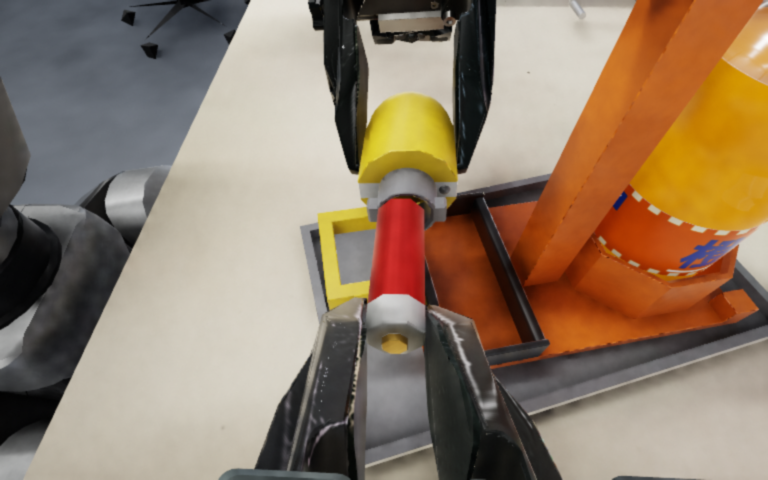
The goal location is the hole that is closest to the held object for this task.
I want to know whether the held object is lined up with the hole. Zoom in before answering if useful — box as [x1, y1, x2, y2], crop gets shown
[250, 100, 490, 340]
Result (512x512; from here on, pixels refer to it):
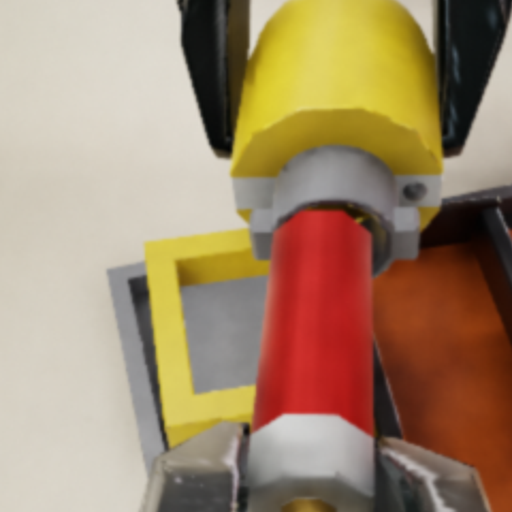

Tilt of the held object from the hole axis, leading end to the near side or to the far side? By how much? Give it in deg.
Far side, 5 deg

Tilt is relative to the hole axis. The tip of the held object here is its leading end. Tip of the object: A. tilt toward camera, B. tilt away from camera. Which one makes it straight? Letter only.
A

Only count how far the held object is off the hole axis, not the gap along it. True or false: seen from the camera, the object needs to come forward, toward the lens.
False

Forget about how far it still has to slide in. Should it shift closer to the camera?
No

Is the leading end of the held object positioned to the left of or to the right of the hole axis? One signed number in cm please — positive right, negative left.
-0.17

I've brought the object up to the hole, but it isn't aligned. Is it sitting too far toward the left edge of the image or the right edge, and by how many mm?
The left edge, 1.7 mm
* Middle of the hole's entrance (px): (333, 245)
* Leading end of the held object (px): (322, 244)
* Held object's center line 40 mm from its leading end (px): (310, 480)
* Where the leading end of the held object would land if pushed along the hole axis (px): (323, 222)
